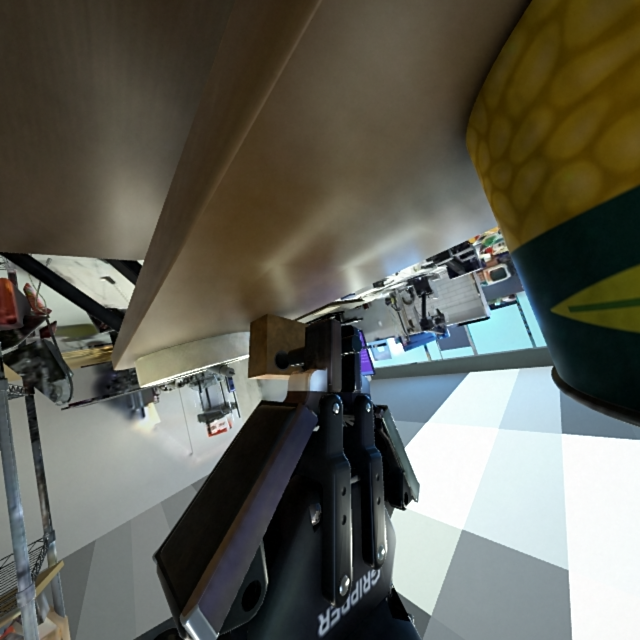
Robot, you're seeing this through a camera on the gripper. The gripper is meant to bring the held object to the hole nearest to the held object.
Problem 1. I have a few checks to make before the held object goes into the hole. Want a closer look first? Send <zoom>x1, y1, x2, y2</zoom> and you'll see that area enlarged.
<zoom>250, 300, 350, 400</zoom>
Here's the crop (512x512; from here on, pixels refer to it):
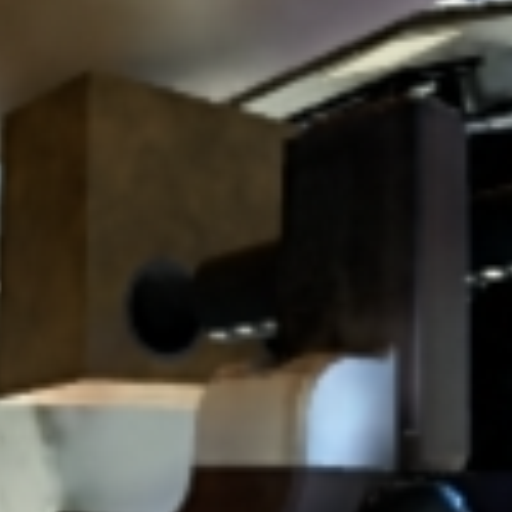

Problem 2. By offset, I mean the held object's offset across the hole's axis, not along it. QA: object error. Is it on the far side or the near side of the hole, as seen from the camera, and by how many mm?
Near side, 7.6 mm

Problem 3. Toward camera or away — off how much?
7.6 mm toward the camera.

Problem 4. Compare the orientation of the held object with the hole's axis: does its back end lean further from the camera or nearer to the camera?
Nearer

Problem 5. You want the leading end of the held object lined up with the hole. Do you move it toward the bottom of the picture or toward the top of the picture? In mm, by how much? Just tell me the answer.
0.4 mm up
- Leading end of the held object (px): (225, 296)
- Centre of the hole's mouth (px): (167, 309)
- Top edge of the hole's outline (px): (156, 266)
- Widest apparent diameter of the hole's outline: 90 px
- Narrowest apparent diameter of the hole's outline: 70 px
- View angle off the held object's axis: 38 degrees
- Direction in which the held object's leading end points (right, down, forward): [-0.69, 0.25, 0.68]
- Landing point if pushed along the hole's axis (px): (127, 322)
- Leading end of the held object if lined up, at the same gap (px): (264, 283)
